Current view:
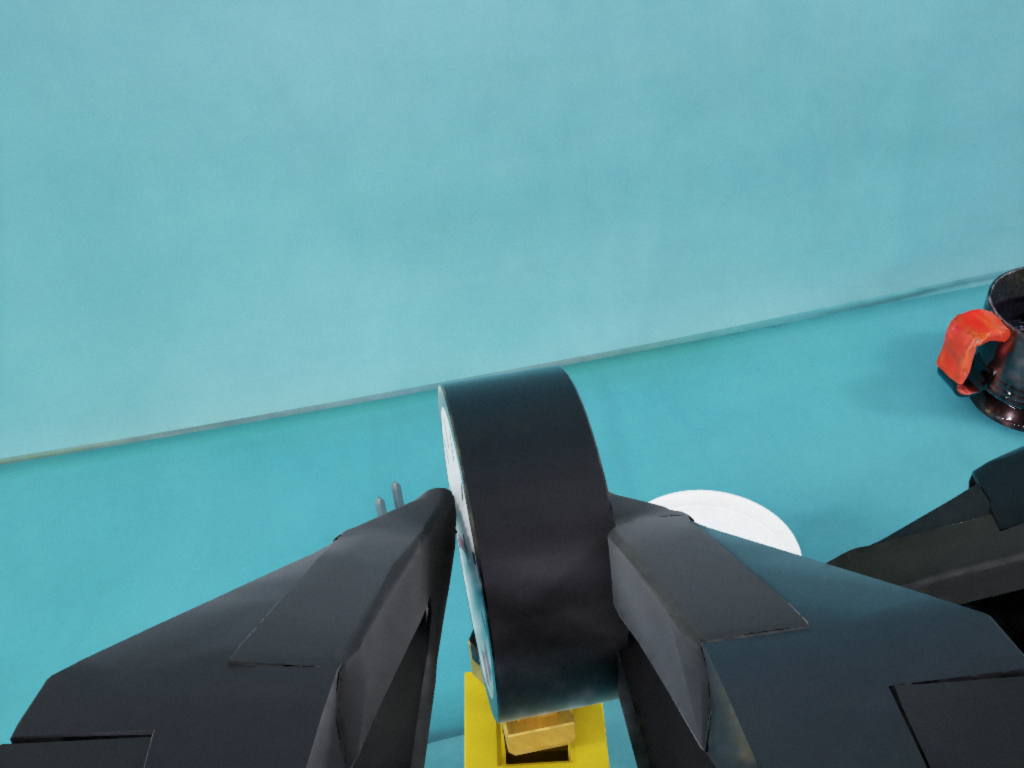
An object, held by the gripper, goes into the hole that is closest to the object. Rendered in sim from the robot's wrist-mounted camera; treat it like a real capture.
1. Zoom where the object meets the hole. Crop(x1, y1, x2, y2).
crop(380, 478, 670, 768)
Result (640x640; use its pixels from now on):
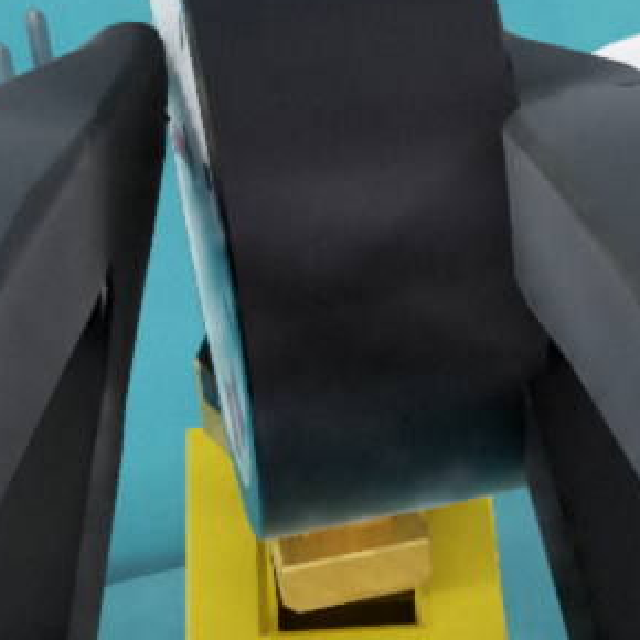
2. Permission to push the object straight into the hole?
Not yet. Twist the object 9° clockwise, as seen from its tail end. Shift the object 0.19 cm farther from the camera. Then push it straight in.
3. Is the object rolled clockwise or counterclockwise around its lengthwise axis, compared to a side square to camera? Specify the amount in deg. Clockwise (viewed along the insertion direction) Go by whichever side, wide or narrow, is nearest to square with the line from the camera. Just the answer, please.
9° counterclockwise
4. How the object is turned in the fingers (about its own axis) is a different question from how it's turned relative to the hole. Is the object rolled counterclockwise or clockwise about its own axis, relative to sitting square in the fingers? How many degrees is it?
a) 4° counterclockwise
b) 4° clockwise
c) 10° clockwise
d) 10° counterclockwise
d
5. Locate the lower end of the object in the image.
(343, 547)
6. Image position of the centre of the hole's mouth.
(341, 552)
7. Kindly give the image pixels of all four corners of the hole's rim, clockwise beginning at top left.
(261, 487), (413, 478), (425, 621), (265, 630)
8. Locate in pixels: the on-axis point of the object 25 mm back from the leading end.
(333, 363)
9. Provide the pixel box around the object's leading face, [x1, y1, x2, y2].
[264, 476, 424, 621]
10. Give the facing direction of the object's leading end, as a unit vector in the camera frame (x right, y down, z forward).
[0.05, 0.76, 0.65]
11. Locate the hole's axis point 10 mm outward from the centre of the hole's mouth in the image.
(336, 488)
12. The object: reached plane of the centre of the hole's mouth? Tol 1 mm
no
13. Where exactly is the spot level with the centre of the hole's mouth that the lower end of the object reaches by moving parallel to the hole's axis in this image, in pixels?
(345, 573)
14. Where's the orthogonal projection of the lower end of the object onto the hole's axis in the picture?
(339, 526)
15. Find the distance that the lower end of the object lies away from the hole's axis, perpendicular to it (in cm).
0.19
